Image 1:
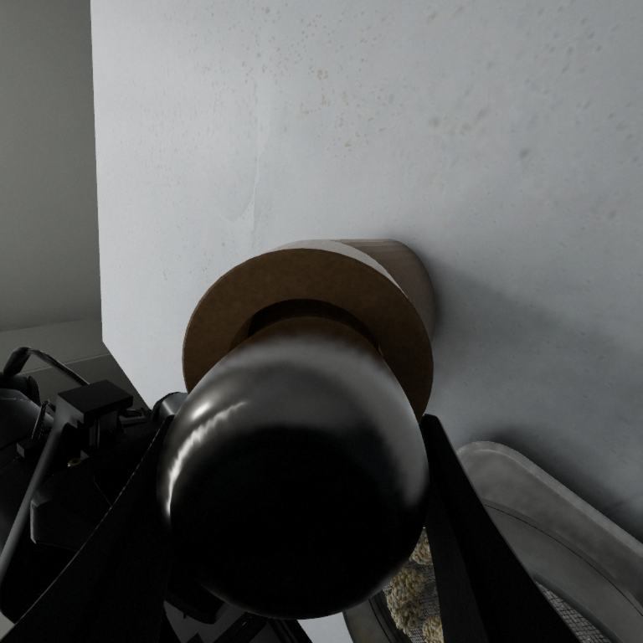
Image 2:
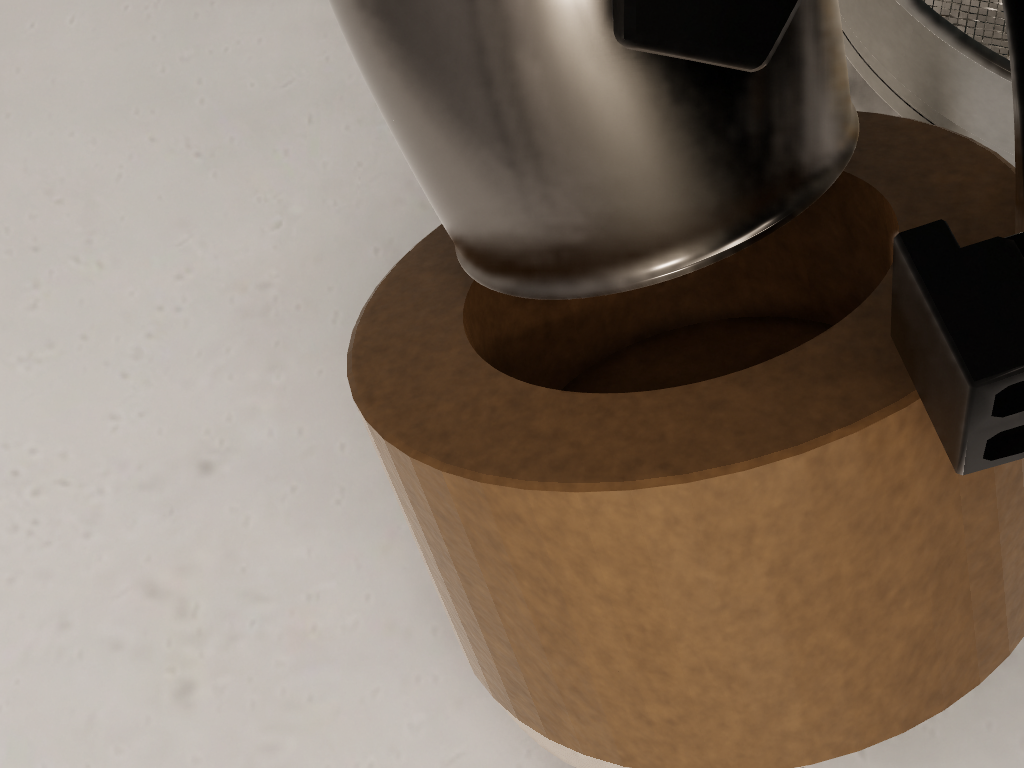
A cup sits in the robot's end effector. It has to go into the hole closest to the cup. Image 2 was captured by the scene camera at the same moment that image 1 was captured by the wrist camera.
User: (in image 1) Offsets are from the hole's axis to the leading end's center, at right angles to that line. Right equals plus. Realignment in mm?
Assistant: -3.8 mm
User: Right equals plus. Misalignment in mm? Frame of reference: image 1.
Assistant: 3.8 mm
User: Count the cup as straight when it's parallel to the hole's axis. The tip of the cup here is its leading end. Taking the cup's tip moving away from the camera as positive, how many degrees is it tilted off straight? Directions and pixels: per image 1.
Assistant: 4.8°
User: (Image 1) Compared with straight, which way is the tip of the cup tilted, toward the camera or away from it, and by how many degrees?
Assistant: Away from the camera, 4.8°
